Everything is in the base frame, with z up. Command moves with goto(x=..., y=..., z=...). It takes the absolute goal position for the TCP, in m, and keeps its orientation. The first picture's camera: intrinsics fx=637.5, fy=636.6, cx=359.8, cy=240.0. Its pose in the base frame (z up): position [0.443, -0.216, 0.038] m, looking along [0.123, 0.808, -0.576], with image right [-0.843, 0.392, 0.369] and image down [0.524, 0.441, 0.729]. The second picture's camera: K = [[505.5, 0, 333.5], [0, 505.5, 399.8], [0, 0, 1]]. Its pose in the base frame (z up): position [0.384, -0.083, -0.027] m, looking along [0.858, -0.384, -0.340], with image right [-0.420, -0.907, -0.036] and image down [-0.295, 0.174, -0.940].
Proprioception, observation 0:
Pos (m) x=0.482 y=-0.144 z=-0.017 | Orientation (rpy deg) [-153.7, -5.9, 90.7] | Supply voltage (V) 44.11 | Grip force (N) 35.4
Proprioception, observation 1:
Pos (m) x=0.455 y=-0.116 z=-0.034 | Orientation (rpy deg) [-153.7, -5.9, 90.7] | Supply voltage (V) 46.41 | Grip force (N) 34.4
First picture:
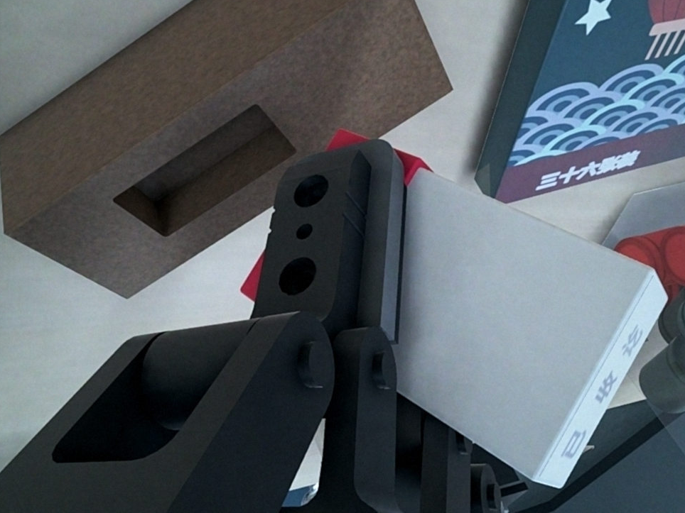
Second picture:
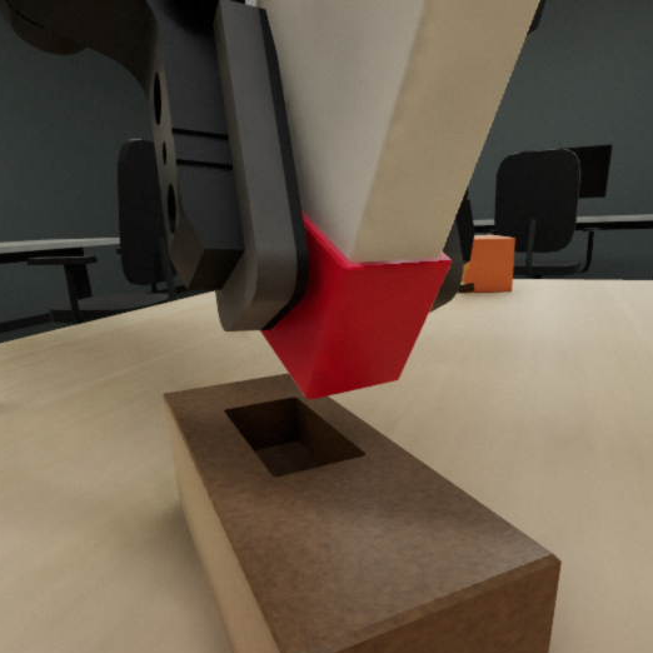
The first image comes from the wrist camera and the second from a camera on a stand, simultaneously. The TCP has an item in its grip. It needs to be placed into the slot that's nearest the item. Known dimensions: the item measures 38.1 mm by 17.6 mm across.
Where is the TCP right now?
x=0.455 y=-0.116 z=-0.034
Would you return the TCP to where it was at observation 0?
goto(x=0.482, y=-0.144, z=-0.017)
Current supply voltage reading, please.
46.41 V
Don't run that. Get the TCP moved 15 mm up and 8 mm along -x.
goto(x=0.447, y=-0.116, z=-0.019)
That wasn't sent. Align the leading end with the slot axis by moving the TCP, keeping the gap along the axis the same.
goto(x=0.473, y=-0.118, z=-0.034)
